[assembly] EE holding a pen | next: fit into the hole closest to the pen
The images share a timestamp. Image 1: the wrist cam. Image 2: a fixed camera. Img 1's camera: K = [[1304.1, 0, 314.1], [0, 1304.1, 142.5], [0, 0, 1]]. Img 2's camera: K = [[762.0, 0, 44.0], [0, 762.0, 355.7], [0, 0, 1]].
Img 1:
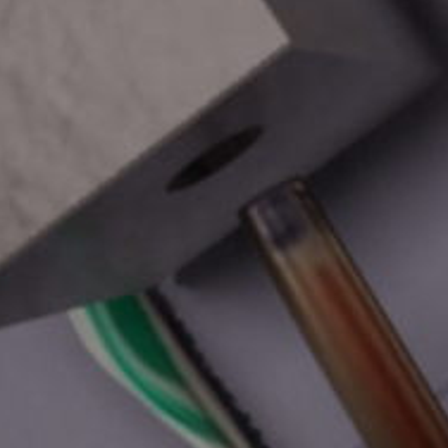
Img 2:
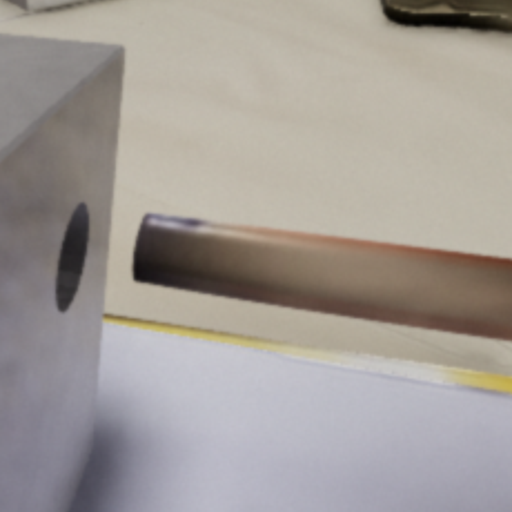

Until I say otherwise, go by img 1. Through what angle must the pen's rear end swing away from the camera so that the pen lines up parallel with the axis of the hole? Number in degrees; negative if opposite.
1
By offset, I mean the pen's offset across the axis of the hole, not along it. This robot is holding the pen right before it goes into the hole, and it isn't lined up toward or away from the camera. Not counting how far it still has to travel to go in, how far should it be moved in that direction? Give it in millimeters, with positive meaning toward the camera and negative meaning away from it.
-2.4 mm
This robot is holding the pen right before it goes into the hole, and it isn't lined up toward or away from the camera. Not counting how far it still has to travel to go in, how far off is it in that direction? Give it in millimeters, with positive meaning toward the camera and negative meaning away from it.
+2.4 mm
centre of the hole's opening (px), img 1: (215, 159)
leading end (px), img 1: (268, 195)
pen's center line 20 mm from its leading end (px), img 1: (352, 337)
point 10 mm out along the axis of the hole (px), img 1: (257, 226)
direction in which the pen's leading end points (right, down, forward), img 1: [-0.51, -0.84, 0.20]
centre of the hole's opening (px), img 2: (73, 258)
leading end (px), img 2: (140, 247)
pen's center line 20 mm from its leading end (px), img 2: (304, 270)
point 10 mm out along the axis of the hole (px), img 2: (151, 271)
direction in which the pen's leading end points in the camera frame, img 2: [-0.94, -0.18, 0.27]
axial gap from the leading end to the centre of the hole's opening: 7.8 mm
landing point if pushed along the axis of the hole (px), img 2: (81, 237)
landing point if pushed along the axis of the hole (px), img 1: (234, 142)
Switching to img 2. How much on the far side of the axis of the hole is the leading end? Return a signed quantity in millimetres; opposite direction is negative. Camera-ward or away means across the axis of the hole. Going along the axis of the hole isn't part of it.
2.9
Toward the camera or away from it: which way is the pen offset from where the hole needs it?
Away
